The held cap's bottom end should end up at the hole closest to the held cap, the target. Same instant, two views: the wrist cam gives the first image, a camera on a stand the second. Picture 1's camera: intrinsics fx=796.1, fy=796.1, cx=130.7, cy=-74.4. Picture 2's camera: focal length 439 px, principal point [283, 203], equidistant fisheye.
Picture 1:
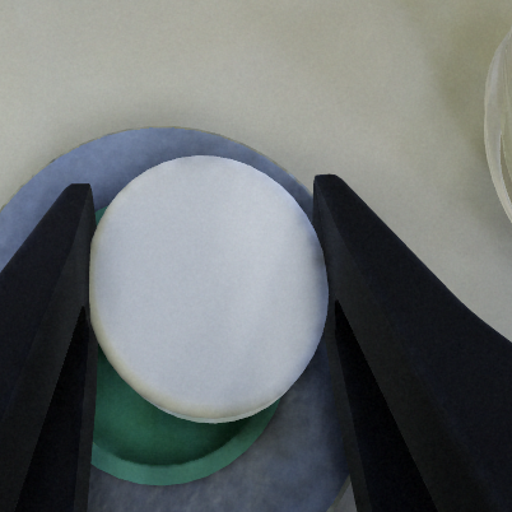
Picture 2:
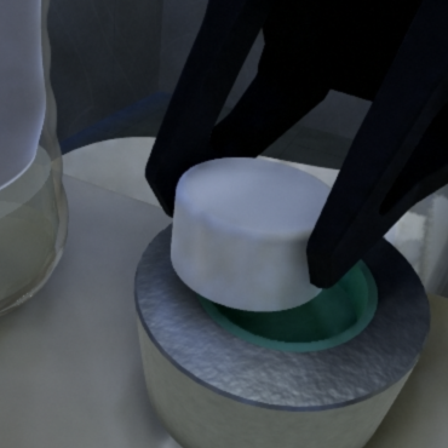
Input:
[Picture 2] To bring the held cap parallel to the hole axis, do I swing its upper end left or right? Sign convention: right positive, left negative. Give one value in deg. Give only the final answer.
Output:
-2
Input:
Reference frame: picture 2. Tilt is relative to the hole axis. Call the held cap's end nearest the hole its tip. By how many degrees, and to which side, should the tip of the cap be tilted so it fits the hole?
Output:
2° to the right
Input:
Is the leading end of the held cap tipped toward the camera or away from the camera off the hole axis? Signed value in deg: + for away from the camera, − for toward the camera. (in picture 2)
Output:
-5
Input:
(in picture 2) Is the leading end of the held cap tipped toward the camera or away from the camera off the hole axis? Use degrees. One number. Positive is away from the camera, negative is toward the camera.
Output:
-5
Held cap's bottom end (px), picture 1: [206, 293]
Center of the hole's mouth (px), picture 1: [157, 324]
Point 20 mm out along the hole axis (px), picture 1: [145, 289]
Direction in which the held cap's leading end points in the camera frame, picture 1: [0.09, 0.54, 0.84]
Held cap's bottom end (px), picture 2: [250, 258]
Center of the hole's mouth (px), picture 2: [287, 278]
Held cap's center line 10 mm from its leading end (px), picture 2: [258, 213]
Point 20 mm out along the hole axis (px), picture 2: [304, 191]
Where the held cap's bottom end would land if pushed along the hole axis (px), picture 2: [248, 271]
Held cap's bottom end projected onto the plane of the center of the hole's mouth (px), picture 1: [207, 299]
